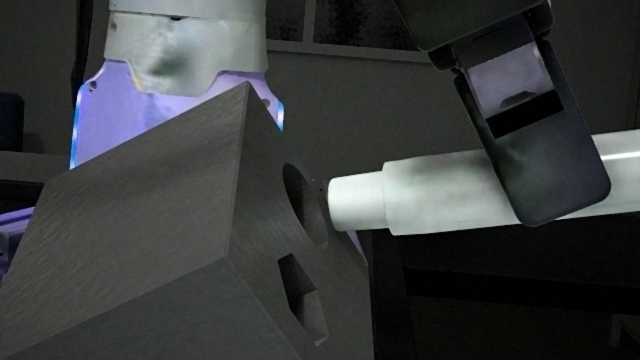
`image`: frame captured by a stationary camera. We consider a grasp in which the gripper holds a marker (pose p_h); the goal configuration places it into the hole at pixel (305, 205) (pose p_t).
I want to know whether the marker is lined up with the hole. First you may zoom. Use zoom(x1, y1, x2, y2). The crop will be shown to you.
zoom(210, 20, 530, 340)
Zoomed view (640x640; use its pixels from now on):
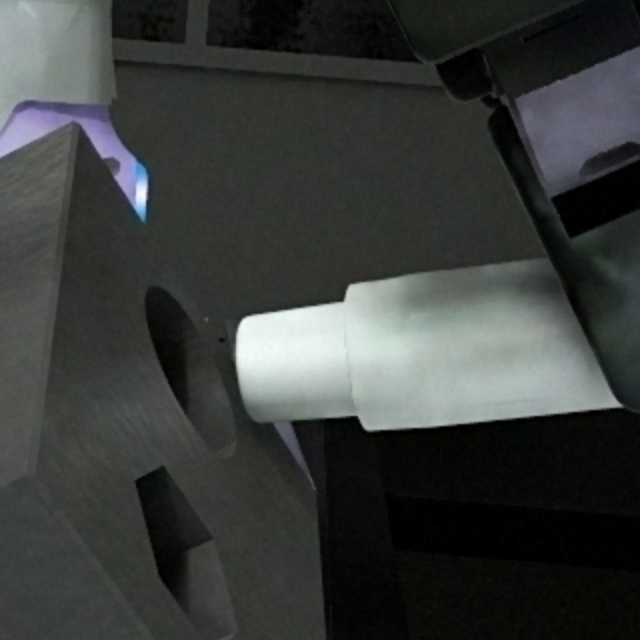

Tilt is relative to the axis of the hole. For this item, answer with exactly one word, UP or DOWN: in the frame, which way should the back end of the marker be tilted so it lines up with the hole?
UP

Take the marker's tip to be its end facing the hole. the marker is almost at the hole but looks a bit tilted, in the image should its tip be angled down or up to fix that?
its tip should be angled down.

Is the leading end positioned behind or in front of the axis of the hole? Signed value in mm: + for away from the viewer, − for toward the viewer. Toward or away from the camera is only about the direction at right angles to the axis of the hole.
+15.1

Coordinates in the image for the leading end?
[246, 370]

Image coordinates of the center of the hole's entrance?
[191, 370]

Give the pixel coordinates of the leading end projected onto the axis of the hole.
[208, 362]

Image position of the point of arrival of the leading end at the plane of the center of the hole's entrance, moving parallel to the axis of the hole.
[231, 377]

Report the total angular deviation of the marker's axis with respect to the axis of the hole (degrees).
18 deg
